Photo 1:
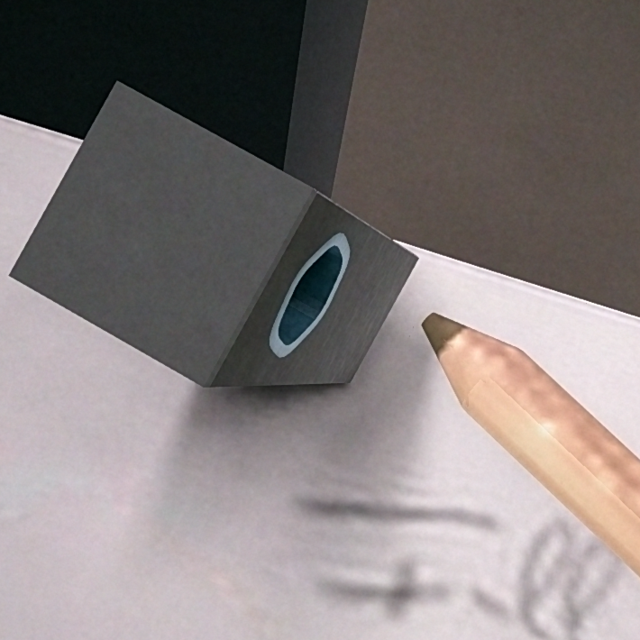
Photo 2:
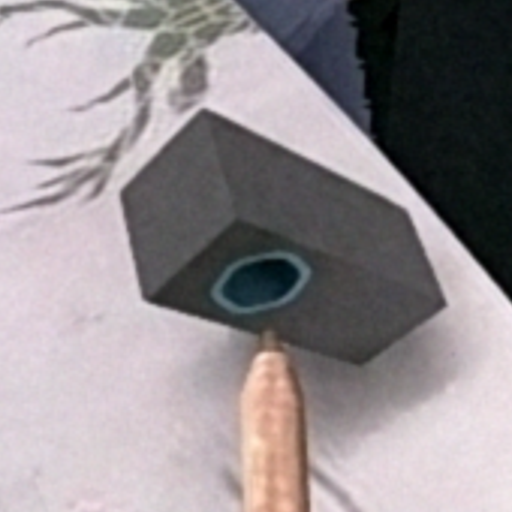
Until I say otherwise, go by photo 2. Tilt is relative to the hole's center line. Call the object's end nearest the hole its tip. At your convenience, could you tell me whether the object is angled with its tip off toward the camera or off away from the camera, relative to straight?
Toward
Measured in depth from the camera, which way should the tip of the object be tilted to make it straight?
Away from the camera
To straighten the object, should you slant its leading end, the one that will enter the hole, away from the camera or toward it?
away
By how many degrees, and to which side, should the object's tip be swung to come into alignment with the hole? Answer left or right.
13 degrees, left
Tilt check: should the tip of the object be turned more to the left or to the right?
left
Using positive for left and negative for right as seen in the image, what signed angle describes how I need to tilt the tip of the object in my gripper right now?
13°
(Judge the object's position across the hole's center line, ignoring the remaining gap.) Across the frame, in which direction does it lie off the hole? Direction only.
left
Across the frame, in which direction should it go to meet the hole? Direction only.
right
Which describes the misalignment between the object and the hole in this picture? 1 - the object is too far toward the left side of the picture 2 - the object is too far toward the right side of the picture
1
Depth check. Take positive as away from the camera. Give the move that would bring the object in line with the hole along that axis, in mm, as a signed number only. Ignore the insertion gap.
+11.4
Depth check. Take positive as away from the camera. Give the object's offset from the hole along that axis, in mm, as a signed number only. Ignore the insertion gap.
-11.4
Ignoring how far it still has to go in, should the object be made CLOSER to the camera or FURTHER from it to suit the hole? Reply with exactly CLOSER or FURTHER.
FURTHER
